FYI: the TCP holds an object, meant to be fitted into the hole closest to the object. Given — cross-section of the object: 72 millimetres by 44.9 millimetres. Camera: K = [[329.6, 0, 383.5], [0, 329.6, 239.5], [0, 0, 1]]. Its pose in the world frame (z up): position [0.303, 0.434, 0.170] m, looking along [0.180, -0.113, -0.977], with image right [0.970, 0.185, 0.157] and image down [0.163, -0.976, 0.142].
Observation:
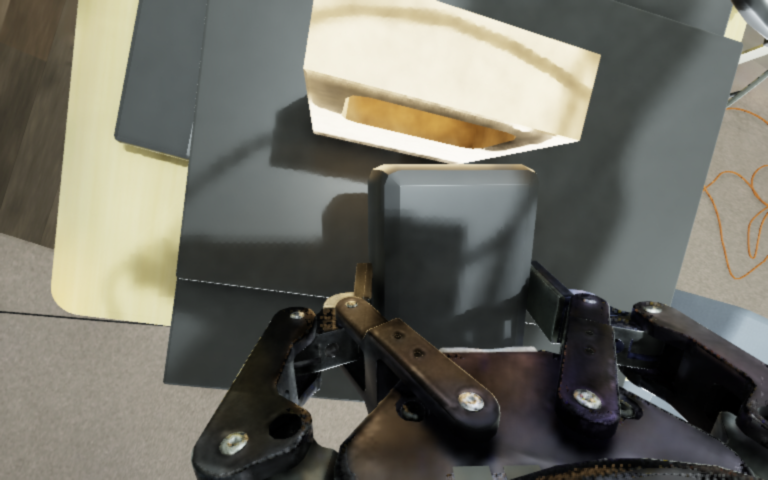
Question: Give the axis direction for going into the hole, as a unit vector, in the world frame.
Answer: [0.00, 1.00, 0.00]
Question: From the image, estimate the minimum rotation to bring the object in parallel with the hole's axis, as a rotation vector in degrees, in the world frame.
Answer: [-5, 0, -12]
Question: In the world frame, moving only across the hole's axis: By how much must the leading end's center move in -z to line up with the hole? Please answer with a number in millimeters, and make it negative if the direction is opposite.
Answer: +2.0
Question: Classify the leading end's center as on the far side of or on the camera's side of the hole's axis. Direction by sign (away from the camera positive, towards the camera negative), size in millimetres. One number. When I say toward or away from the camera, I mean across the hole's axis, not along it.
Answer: +2.1
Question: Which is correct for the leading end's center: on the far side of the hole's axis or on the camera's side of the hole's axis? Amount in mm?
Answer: Far side, 2.1 mm
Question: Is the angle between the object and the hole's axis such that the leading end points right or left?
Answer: Left
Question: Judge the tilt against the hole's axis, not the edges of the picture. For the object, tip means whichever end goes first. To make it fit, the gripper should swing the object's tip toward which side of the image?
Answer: Right
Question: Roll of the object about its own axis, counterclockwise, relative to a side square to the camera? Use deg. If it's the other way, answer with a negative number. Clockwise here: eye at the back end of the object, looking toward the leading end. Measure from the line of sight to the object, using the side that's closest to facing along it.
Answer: -21
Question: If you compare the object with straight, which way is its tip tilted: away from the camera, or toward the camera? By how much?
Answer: Toward the camera, 8 degrees
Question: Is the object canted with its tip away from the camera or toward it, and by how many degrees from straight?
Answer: Tip toward the camera, 8°
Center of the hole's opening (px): (423, 127)
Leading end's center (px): (448, 164)
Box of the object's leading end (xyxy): [375, 164, 533, 164]
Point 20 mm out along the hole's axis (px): (414, 170)
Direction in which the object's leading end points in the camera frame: [0.00, -0.97, -0.22]
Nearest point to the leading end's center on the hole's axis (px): (417, 158)
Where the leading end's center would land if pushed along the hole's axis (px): (454, 133)
